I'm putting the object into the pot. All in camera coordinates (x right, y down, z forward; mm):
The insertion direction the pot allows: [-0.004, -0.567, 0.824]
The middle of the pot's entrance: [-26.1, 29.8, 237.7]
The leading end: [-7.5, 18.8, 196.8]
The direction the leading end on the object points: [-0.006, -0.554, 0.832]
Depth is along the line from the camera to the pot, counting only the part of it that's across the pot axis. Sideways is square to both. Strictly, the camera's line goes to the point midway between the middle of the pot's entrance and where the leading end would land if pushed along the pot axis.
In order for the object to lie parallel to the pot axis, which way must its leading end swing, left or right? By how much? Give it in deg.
0°
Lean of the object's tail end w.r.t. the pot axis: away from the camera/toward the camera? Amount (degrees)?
toward, 1°
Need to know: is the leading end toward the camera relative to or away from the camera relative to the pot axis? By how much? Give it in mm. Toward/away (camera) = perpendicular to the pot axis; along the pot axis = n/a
toward, 34.2 mm
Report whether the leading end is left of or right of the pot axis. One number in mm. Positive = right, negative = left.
14.8
